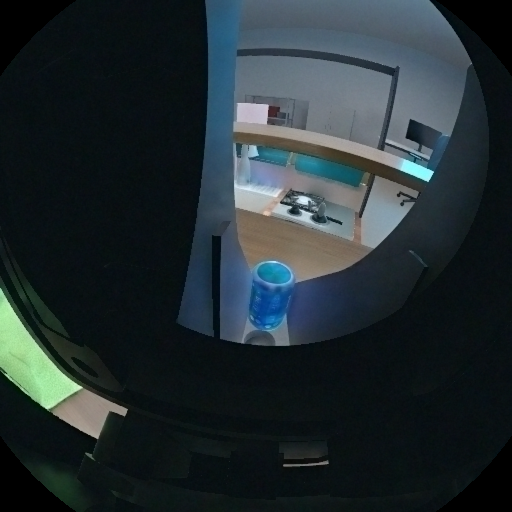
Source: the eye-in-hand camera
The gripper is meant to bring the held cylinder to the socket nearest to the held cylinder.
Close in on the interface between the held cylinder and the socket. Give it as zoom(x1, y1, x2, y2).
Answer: zoom(180, 250, 320, 390)
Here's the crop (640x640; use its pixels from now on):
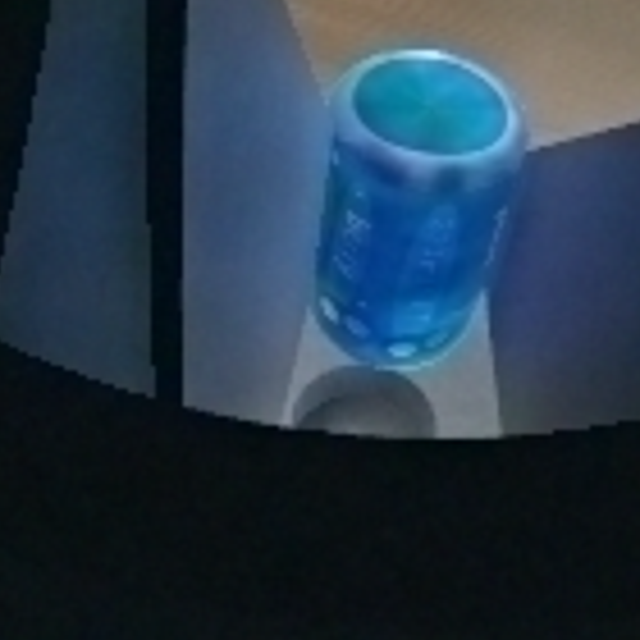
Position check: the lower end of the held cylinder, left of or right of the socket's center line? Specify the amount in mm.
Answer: 0 mm
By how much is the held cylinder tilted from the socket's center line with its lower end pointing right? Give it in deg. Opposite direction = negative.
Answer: -1.4
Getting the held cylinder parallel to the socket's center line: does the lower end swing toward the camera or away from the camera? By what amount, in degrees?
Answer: Away, 4.2°
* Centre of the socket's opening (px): [364, 428]
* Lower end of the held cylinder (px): [388, 308]
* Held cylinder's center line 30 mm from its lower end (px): [426, 139]
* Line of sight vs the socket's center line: 26.8°
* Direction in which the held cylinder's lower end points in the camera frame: [-0.11, 0.80, 0.59]
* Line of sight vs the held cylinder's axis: 38.1°
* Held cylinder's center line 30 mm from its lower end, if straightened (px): [417, 152]
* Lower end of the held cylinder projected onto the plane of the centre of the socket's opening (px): [366, 426]
